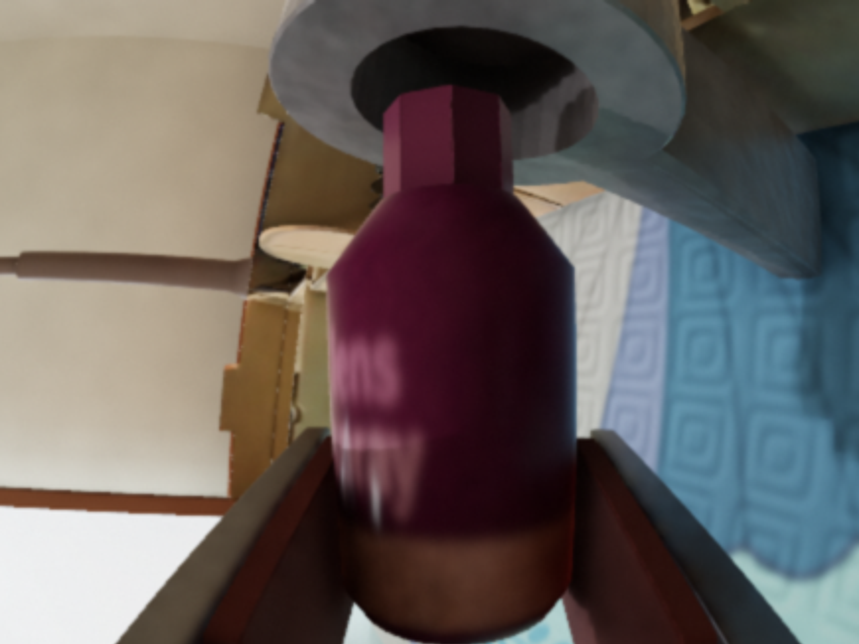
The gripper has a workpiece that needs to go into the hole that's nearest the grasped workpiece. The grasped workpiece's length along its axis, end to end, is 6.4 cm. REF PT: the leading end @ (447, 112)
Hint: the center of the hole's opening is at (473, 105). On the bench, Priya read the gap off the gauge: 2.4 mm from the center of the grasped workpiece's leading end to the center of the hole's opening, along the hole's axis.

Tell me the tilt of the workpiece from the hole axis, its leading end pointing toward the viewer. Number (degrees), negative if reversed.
7
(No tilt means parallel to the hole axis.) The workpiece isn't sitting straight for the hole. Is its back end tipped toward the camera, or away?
Away
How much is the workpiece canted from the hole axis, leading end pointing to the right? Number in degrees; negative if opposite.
-8
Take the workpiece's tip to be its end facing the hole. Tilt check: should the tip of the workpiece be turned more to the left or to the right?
right
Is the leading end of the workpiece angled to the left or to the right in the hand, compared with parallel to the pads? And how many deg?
2 degrees left
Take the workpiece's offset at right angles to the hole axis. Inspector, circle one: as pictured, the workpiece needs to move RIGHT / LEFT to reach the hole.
Right
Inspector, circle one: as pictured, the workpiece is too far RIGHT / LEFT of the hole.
Left
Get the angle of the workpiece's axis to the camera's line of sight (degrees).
65
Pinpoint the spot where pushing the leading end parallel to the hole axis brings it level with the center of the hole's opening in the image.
(449, 97)
